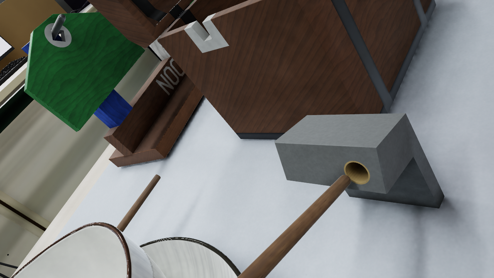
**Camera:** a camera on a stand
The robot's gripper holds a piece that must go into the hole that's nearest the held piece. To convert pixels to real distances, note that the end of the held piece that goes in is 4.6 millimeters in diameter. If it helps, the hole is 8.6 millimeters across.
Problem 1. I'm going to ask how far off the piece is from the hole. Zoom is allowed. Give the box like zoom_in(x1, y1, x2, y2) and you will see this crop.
zoom_in(300, 140, 400, 240)
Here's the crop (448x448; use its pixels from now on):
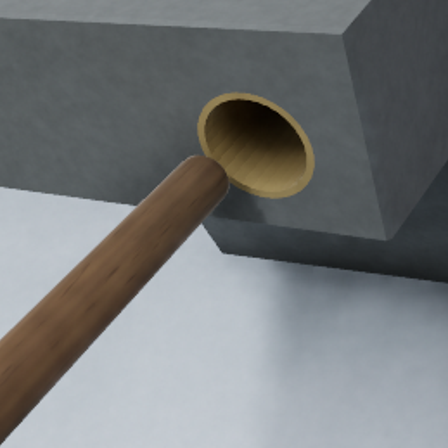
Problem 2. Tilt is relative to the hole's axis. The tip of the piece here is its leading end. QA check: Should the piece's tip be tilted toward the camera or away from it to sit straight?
The tip should be tilted 2° toward the camera.
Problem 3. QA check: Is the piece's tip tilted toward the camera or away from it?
The tip is tilted 2° away from the camera.
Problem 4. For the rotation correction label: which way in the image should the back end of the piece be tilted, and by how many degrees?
Right, 2°
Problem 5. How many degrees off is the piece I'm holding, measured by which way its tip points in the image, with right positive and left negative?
2°
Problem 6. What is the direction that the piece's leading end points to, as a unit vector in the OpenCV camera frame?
[0.65, -0.43, 0.63]
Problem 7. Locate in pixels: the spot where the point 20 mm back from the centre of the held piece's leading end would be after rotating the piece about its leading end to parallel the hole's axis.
x=82, y=319
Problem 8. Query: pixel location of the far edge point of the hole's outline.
x=229, y=175
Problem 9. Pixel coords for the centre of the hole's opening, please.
x=254, y=145
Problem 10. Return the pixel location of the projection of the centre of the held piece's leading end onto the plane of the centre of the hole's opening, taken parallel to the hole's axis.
x=215, y=166
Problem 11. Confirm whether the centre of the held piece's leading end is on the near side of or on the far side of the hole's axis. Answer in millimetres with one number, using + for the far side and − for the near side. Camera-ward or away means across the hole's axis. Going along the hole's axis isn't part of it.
4.5
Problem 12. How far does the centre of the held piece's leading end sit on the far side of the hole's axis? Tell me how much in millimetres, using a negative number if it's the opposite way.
4.5
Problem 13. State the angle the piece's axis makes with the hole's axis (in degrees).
3 degrees
